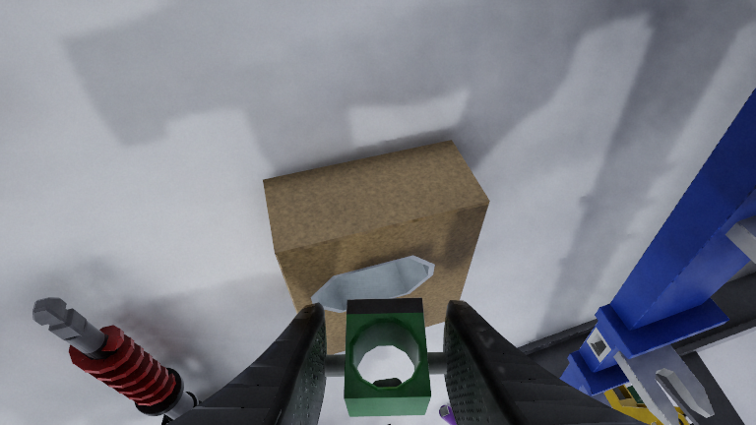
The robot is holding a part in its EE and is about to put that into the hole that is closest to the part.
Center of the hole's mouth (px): (374, 285)
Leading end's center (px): (384, 312)
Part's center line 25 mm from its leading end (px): (387, 398)
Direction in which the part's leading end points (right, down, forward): [-0.02, -0.78, 0.62]
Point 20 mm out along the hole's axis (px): (393, 342)
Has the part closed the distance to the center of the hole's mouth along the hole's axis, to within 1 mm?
No
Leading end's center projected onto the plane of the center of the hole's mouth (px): (375, 284)
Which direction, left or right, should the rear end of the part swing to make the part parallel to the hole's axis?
Right
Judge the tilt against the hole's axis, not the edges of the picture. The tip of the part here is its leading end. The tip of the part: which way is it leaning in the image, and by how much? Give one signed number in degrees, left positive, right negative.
-15°
